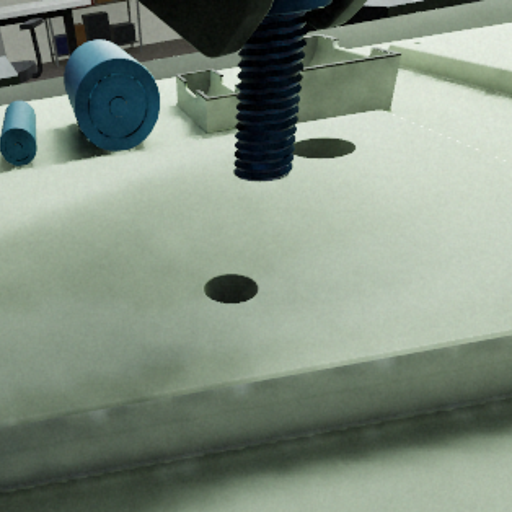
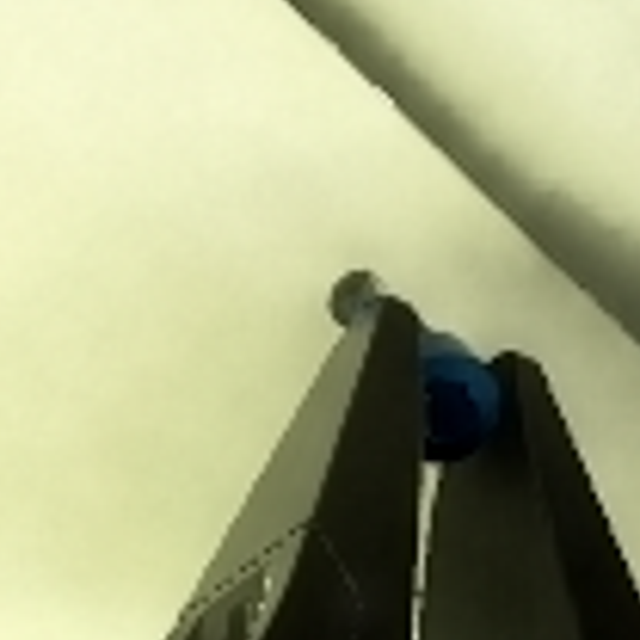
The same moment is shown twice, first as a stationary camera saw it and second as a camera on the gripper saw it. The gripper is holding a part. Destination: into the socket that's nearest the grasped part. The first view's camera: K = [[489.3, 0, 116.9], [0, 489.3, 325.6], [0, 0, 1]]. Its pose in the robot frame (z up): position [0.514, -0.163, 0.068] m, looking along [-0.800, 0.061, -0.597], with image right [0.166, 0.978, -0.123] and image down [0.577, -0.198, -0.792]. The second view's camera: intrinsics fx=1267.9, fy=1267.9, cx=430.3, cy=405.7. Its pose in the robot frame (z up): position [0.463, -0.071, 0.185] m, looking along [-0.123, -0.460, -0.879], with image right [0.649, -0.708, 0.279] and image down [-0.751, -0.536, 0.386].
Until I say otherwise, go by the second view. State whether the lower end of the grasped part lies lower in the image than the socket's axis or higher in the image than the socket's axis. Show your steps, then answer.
Leading end at (382, 325), socket at (361, 301)
Gap along the axis ≈ 20.1 mm
Pushed straight in, it lands at (347, 277)
Its miss has a component of 25.5 px up in the image
Scale that way ≈ 6.82 px/mm
Offset = 25.5 / 6.82 = 3.7 mm
So: higher

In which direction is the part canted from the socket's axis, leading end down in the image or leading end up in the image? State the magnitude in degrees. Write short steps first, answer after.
Leading end at (382, 325)
20 mm back along its center line: (424, 382)
If it were straight, that would be at (427, 384)
The difference has a component of 1.9 px up in the image
At about 8.31 px/mm, that's 1.9 / 8.31 = 0.2 mm
Its back end leans asin(0.2 / 20) = 1° that way, so its leading end points down in the image
So: down, 1°

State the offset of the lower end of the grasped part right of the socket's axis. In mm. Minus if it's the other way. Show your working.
Leading end at (382, 325), socket at (361, 301)
Gap along the axis ≈ 20.1 mm
Pushed straight in, it lands at (347, 277)
Its miss has a component of 13.6 px left
Scale that way ≈ 7.01 px/mm
Offset = 13.6 / 7.01 = 1.9 mm
So: -1.9

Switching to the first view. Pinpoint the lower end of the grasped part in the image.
(262, 172)

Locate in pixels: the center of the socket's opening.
(230, 287)

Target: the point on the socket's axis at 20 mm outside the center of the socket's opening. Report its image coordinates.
(232, 174)

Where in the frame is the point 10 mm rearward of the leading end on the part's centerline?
(267, 99)

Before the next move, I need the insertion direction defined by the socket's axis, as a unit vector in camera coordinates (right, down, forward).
[0.12, 0.79, 0.60]

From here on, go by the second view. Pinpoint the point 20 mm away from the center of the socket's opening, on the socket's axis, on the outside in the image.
(398, 351)

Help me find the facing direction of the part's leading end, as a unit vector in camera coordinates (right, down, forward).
[-0.26, -0.38, 0.89]

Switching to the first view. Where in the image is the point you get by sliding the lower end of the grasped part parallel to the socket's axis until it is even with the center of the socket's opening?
(256, 287)
